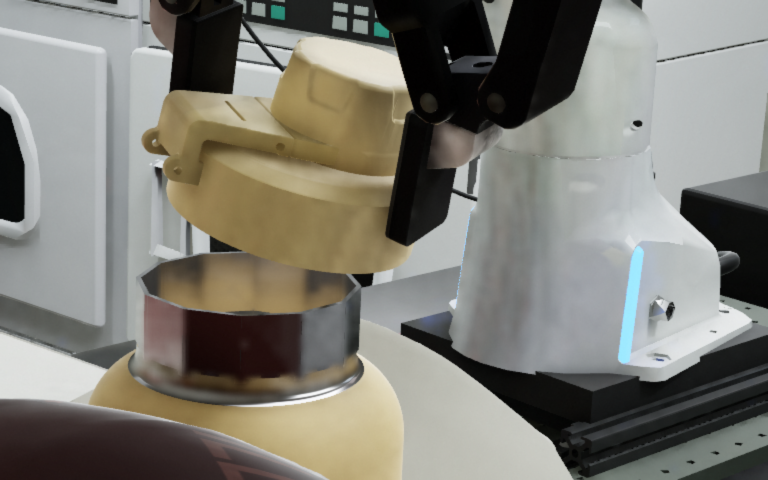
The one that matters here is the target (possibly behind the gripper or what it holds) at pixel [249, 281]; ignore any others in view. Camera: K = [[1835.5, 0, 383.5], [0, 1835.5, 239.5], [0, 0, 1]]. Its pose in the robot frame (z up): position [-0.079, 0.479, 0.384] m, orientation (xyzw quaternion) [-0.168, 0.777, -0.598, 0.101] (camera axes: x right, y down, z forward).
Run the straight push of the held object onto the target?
No. Tilt the held object's upper end 13° to the left and 6° further from the camera, pivoting on its lower end. Shift the held object 10.6 mm to the left and 6.2 mm further from the camera. Then guide it straight on.

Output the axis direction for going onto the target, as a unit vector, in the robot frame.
[0.00, 0.00, -1.00]

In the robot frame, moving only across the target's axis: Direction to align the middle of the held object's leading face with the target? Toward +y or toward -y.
-y

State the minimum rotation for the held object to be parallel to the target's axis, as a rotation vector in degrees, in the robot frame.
[0, 14, 0]
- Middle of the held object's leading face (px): x=289, y=218
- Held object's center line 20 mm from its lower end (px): x=308, y=151
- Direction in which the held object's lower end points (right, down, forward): [-0.27, 0.90, 0.35]
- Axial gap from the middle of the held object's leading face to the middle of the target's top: 20.4 mm
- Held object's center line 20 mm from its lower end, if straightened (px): x=292, y=147
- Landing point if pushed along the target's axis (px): x=287, y=289
